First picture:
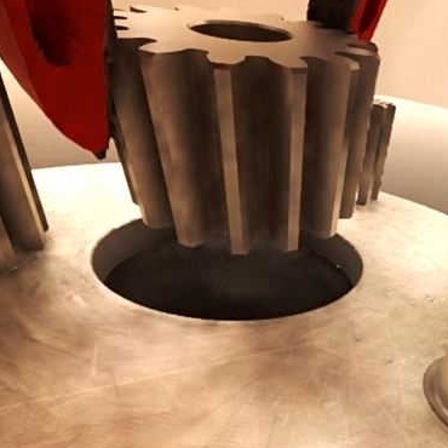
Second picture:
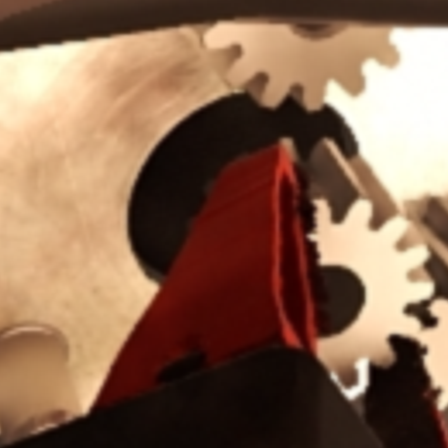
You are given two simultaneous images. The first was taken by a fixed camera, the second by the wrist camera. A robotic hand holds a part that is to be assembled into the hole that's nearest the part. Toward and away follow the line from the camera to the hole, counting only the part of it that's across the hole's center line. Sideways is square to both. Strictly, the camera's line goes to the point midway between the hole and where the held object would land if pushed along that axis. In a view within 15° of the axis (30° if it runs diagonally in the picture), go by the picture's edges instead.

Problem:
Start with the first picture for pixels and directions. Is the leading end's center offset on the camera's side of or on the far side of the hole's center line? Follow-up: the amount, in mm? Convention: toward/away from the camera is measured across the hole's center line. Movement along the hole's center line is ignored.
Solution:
5.3 mm to the far side

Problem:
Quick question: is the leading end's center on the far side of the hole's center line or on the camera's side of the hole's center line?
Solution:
far side

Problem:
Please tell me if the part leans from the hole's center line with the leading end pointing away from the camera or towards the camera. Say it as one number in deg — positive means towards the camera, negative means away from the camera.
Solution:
-11

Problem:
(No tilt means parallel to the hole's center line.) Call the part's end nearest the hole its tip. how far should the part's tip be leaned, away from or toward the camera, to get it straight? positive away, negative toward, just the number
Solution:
-11°

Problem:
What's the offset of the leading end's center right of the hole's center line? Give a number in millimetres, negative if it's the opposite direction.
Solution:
2.4

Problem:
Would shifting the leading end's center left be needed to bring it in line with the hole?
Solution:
yes

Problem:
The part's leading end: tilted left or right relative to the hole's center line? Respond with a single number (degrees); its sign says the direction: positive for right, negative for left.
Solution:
3

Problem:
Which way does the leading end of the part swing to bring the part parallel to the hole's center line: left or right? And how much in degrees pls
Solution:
3 degrees left
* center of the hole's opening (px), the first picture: (237, 248)
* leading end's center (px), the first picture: (249, 193)
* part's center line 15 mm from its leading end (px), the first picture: (245, 109)
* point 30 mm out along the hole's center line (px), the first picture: (235, 67)
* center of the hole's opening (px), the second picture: (250, 201)
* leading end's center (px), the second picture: (290, 233)
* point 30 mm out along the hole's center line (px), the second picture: (311, 283)
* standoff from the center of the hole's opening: 9.5 mm
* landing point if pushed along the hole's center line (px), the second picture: (272, 209)
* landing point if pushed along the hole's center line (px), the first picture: (249, 238)

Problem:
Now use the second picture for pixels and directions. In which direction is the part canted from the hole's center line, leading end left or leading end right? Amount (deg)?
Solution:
6 degrees right

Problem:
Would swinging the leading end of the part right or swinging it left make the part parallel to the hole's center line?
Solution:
left

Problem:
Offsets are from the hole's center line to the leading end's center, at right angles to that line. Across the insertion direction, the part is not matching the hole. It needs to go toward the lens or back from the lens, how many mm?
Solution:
Toward the lens, 5.2 mm.

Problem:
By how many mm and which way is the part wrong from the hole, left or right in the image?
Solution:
2.6 mm right

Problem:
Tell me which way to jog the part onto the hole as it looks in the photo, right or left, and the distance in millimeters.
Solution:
Left, 2.6 millimeters
